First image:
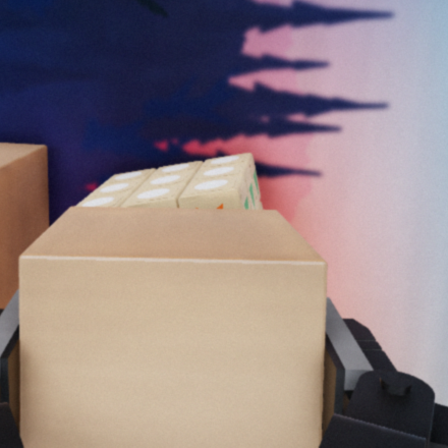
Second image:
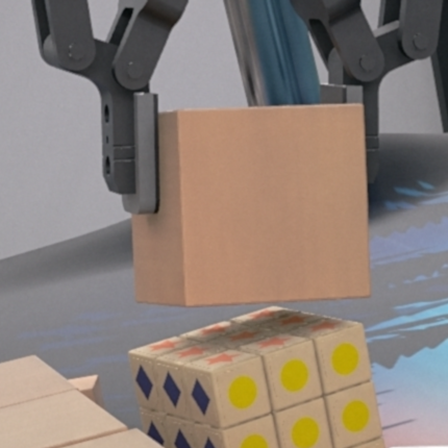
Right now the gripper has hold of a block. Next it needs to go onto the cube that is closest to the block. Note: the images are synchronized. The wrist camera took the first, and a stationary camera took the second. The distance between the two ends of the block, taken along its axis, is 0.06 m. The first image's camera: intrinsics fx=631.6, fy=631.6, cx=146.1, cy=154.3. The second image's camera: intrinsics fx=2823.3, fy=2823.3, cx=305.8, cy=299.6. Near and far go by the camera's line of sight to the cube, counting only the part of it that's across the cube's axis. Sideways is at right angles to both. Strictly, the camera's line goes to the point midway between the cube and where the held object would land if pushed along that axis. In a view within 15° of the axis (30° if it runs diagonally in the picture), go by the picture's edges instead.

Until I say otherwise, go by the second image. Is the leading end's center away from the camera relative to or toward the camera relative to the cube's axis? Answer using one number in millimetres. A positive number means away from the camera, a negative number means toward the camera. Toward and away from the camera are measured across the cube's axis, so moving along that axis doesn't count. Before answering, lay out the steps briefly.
The second image: leading end at [250, 300], cube at [243, 335]
The first image: leading end at [171, 309], cube at [165, 289]
Let g be the gap along the axis, d the offset away from the second image's camera, and s the offset to the right in the second image
s ≈ 4.3 mm
In the second image it looks 10.6 mm out along the axis: 0.98 g + 0.22 d = 10.6
In the first image it looks 4.1 mm out along the axis: 0.44 g - 0.89 d - 0.14 s = 4.1
Solving: g = 10.8 mm, d = 0.1 mm
So: 0.1

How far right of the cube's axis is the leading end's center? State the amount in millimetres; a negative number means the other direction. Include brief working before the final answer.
Leading end at [250, 300], cube at [243, 335]
Gap along the axis ≈ 10.8 mm
Pushed straight on, it lands at [257, 333]
Its miss has a component of 13.8 px right
Scale that way ≈ 3.17 px/mm
Offset = 13.8 / 3.17 = 4.4 mm
So: 4.4

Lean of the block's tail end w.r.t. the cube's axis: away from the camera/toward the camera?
Away

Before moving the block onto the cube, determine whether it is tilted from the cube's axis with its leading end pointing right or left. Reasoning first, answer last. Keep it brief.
Leading end at [250, 300]
50 mm back along its center line: [244, 141]
If it were straight, that would be at [221, 145]
The difference has a component of 23.2 px right
At about 3.2 px/mm, that's 23.2 / 3.2 = 7.2 mm
Its tail end leans asin(7.2 / 50) = 8° that way, so its leading end points left
So: Left

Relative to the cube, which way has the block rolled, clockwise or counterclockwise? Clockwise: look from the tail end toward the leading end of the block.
Clockwise
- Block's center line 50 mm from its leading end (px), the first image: [170, 385]
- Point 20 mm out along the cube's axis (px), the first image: [150, 318]
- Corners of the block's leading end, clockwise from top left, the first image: [69, 205], [278, 209], [272, 412], [69, 405]
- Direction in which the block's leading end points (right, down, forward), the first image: [0.05, -0.08, 1.00]
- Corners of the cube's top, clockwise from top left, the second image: [125, 350], [274, 304], [364, 321], [210, 370]
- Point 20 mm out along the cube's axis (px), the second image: [231, 274]
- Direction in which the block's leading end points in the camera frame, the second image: [0.04, 1.00, 0.04]
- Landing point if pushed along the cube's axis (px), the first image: [178, 294]

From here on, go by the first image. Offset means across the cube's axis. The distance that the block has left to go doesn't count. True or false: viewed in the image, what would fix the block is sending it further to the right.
False

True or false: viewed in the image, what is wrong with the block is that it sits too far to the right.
True
